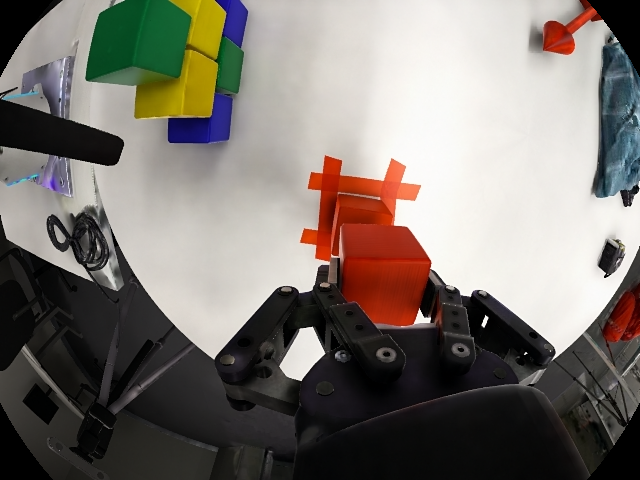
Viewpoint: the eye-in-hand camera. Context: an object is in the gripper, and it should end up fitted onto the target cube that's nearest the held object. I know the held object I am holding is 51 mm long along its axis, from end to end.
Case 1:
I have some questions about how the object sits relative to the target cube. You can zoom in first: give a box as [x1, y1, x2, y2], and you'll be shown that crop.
[290, 160, 470, 340]
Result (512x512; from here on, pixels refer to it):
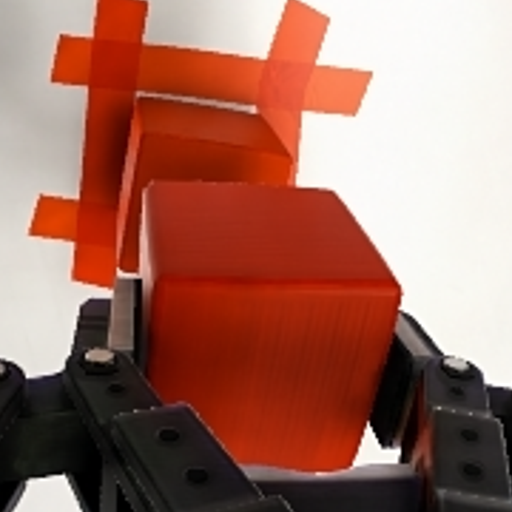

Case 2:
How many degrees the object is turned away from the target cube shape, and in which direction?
7° counterclockwise

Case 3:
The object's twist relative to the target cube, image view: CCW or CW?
CCW

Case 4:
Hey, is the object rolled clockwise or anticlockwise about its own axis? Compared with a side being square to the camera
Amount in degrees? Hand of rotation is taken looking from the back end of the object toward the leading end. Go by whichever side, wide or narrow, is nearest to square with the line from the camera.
20 degrees clockwise

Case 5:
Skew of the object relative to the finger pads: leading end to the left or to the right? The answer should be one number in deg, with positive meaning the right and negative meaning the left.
0

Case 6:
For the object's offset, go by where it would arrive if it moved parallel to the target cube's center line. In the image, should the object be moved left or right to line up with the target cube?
Left

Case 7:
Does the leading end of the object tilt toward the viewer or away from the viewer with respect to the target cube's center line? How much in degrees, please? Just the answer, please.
0 degrees
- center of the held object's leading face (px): (233, 271)
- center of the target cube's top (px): (204, 216)
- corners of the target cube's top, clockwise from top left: (140, 130), (295, 155), (260, 293), (116, 274)
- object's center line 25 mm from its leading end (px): (247, 323)
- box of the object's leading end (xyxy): [134, 177, 339, 351]
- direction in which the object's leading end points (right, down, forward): [0.06, -0.42, 0.91]
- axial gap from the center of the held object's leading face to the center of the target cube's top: 42.3 mm
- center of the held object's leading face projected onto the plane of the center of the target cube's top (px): (215, 208)
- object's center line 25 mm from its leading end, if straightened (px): (247, 322)
